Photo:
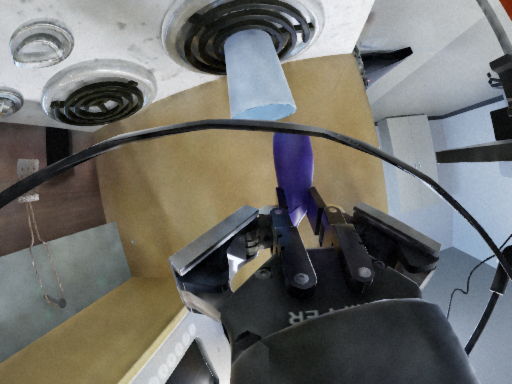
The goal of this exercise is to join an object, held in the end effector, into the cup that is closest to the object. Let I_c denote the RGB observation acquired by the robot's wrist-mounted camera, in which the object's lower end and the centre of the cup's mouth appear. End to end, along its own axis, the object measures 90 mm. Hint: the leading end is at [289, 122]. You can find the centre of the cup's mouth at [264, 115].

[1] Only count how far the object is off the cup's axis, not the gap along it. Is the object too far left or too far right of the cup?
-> right
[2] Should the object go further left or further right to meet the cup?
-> left
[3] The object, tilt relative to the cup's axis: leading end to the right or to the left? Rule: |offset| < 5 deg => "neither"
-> right
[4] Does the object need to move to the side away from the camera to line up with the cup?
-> No
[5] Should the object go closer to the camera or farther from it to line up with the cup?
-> Closer
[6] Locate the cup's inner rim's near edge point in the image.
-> [259, 106]
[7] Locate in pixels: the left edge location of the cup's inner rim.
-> [233, 122]
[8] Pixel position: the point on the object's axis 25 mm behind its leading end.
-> [292, 153]
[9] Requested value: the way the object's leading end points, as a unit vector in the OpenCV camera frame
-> [-0.07, -1.00, -0.02]
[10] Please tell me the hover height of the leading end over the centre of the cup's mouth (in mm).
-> 5.2 mm
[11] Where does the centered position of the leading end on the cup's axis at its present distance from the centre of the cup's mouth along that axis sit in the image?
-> [265, 122]
